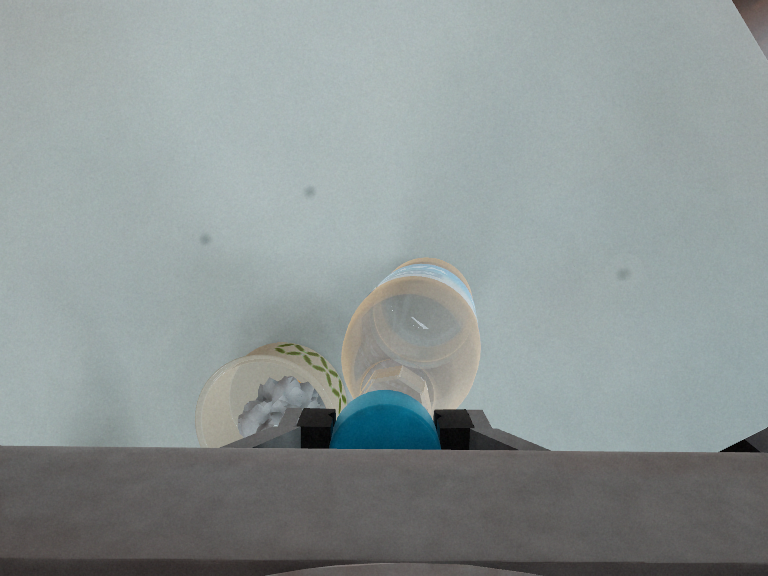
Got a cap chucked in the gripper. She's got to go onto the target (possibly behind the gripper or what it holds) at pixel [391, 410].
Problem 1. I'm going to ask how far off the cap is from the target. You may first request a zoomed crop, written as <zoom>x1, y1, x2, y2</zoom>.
<zoom>300, 330, 490, 520</zoom>
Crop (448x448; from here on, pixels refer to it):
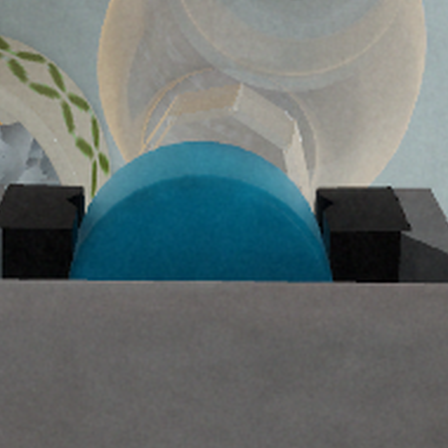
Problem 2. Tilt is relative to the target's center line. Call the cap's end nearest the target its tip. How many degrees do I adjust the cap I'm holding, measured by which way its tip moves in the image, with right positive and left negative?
7°
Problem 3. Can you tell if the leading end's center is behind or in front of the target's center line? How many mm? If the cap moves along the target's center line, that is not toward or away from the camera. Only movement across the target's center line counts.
in front, 0.1 mm
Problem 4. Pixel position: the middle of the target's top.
(216, 190)
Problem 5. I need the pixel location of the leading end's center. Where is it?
(199, 256)
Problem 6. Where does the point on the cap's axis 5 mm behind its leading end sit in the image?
(199, 273)
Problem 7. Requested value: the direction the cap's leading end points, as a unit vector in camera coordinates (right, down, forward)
[-0.01, -0.12, 0.99]
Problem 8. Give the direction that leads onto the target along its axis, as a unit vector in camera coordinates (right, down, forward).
[0.13, -0.15, 0.98]
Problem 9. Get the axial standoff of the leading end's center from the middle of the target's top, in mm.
22.2 mm
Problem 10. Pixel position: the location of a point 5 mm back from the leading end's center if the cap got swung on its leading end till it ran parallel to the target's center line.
(193, 274)
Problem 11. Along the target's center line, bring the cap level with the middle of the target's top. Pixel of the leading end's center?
(219, 190)
